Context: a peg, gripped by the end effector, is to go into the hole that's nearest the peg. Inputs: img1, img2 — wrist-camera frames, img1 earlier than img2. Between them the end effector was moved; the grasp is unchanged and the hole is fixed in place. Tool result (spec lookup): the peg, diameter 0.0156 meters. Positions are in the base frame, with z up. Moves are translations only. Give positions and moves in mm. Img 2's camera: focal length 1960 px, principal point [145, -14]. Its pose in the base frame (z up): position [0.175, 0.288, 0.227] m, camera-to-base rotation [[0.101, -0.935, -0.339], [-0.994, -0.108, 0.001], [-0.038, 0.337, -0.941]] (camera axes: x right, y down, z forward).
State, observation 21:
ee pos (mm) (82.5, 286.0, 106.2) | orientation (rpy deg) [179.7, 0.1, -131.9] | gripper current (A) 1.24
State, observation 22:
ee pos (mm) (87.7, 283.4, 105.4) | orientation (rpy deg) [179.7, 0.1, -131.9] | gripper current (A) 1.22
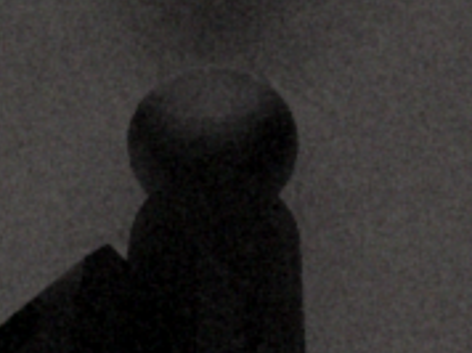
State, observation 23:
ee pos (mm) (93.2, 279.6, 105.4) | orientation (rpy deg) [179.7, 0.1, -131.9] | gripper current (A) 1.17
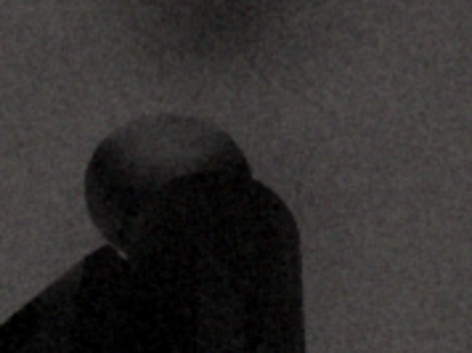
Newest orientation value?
[179.7, 0.1, -131.9]

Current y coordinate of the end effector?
279.6
